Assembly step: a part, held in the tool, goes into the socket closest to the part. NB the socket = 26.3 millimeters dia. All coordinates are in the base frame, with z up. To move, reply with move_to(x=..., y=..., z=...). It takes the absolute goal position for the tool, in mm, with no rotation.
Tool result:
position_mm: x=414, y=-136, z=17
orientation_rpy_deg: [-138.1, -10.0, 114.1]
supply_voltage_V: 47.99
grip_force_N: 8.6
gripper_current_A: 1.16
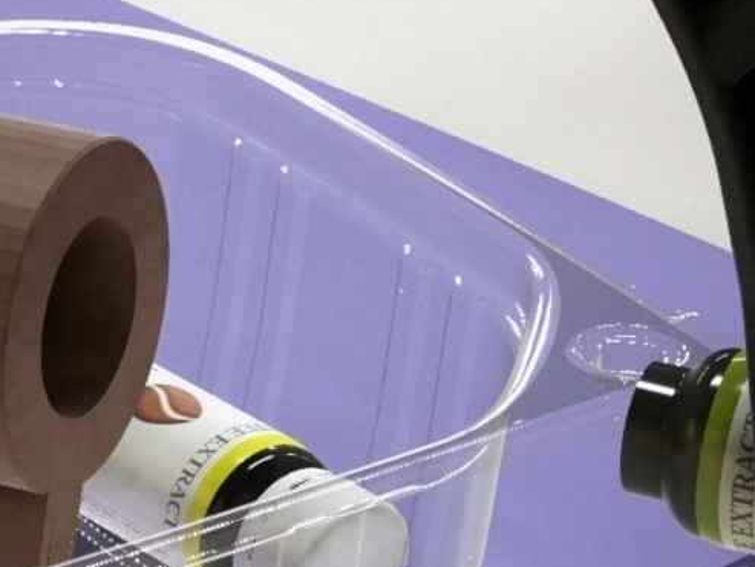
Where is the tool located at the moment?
x=414, y=-136, z=17
